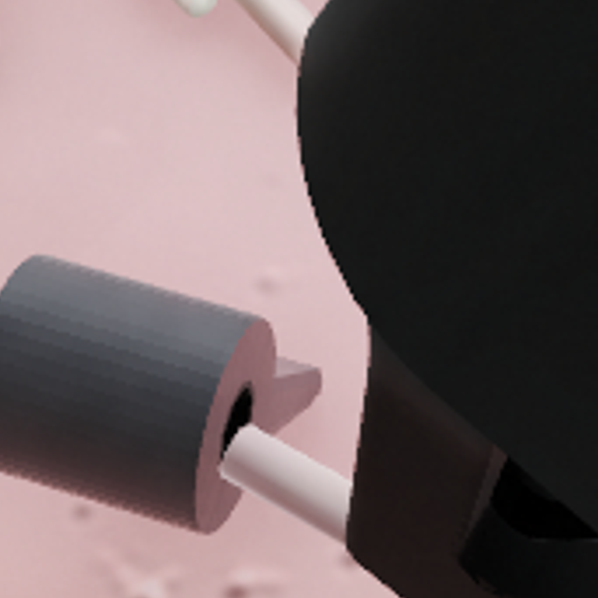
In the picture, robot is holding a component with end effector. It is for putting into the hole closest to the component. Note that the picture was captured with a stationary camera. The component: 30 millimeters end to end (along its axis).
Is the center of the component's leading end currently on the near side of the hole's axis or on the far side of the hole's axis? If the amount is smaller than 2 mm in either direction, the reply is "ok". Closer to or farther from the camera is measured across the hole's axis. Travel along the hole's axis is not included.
near side
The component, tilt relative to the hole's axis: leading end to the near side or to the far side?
near side
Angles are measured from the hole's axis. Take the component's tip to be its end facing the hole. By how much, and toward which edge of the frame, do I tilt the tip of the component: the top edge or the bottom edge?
13° toward the bottom edge
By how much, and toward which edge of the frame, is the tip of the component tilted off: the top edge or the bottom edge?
13° toward the top edge
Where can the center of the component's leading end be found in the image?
(231, 448)
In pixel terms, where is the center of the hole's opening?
(237, 428)
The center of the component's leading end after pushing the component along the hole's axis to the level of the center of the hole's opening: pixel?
(209, 441)
